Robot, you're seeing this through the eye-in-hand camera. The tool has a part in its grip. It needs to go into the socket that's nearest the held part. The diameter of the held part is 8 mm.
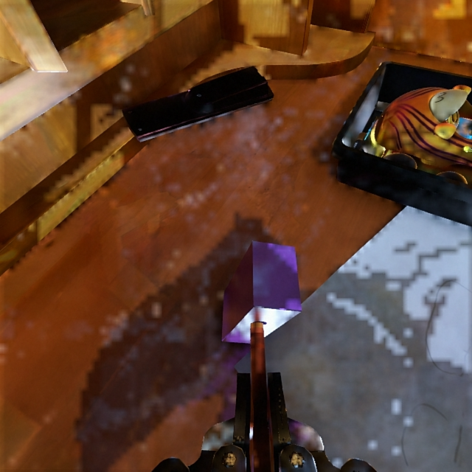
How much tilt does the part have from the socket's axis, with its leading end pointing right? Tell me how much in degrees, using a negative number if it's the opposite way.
-1

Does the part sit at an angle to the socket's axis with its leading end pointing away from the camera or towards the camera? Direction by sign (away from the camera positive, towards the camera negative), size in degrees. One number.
-1
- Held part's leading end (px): (256, 323)
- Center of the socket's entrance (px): (259, 323)
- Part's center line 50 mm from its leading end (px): (260, 427)
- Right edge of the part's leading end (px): (263, 323)
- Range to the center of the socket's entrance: 17.0 cm
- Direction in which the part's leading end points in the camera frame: [0.00, -0.85, 0.53]

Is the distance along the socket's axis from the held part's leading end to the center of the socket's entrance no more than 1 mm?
Yes
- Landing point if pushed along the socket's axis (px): (256, 323)
